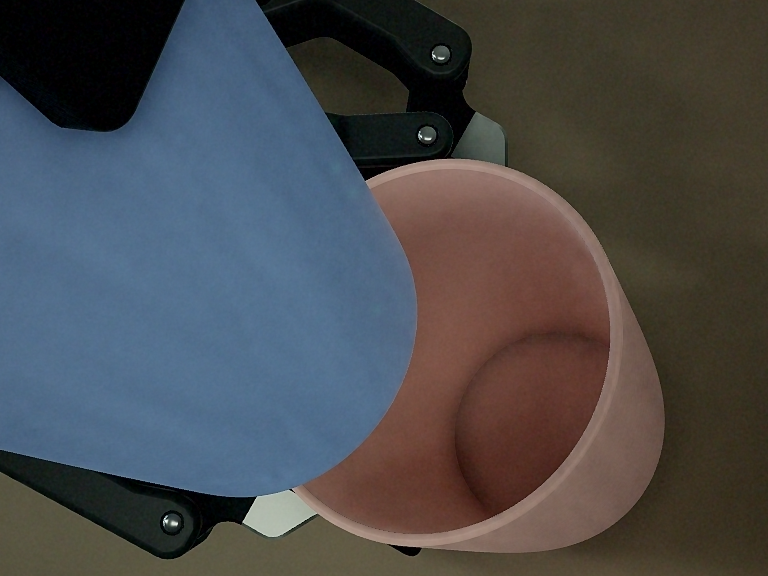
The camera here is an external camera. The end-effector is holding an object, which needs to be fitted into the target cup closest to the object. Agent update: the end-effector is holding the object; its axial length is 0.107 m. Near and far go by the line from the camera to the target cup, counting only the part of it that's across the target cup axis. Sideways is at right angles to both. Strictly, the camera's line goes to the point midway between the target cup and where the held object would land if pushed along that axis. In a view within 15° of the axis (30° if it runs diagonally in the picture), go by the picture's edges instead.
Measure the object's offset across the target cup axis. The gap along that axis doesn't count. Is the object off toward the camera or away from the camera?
away from the camera

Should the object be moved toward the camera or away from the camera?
toward the camera

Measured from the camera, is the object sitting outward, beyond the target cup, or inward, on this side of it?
Outward

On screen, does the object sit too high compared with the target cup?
No

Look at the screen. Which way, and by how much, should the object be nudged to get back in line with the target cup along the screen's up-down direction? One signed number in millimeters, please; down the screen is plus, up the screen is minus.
-14 mm

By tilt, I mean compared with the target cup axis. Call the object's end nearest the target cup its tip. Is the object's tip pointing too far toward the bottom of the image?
Yes

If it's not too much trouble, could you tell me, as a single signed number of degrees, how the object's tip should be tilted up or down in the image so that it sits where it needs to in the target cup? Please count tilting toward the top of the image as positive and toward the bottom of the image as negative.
+5°

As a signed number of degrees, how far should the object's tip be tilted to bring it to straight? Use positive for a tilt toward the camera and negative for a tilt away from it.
-7°
